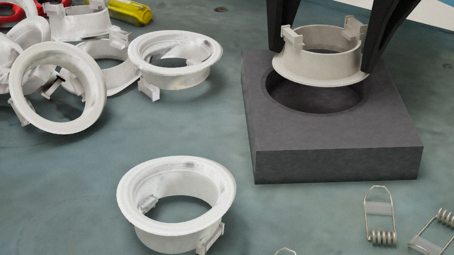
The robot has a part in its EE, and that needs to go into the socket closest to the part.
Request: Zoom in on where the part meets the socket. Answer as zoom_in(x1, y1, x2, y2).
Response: zoom_in(200, 0, 420, 220)
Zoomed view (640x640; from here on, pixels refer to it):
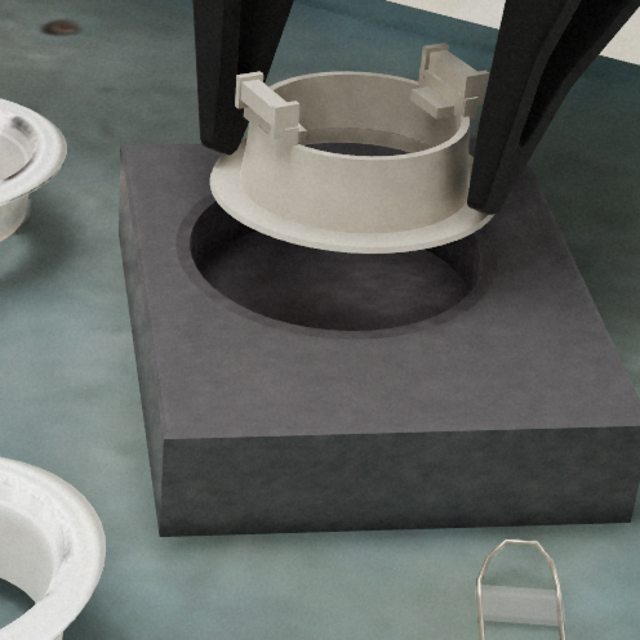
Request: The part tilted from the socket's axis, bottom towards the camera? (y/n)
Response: yes
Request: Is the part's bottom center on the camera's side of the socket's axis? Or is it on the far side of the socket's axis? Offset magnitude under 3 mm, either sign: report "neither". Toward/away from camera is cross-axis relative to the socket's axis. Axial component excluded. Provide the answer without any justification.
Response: neither
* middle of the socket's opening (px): [335, 248]
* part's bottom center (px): [353, 190]
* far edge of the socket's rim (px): [342, 175]
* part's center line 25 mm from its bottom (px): [362, 83]
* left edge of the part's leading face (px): [210, 179]
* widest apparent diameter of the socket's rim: 293 px
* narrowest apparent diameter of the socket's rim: 155 px
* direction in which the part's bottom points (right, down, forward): [-0.01, 0.86, 0.52]
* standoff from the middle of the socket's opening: 1.46 cm
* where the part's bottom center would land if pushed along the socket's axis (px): [347, 247]
